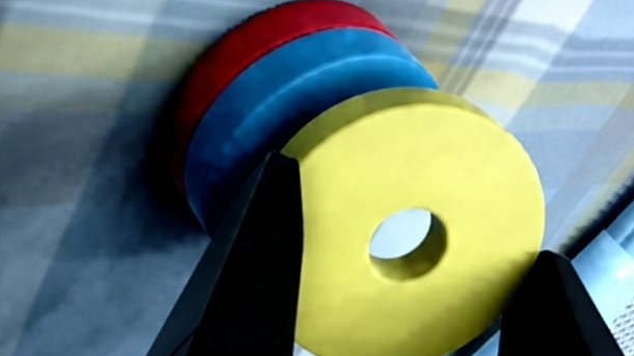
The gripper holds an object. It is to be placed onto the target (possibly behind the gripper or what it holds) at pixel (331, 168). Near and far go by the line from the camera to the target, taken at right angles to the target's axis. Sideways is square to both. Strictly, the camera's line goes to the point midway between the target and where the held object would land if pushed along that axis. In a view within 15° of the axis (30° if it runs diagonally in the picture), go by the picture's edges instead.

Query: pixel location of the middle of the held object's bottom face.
[392, 222]
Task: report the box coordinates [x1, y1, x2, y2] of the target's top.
[203, 54, 443, 268]
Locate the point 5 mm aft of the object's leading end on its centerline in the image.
[402, 237]
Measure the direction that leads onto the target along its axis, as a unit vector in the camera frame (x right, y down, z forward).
[-0.54, -0.65, 0.54]
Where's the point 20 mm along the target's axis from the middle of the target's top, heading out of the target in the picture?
[397, 253]
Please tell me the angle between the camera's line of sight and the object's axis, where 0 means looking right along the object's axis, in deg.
32.6 degrees
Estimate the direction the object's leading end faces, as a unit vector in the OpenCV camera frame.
[-0.31, -0.41, 0.86]
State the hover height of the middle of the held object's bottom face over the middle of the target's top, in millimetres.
15 mm
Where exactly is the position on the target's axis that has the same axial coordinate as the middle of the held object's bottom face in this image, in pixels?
[379, 230]
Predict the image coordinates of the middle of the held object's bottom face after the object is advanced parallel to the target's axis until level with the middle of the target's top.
[344, 161]
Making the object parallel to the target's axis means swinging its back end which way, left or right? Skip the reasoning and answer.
right
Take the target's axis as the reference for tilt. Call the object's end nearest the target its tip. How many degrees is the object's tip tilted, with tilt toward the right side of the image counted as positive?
2.7°
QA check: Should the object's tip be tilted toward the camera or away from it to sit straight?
The tip should be tilted 25.7° toward the camera.
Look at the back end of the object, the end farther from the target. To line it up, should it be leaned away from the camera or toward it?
Away
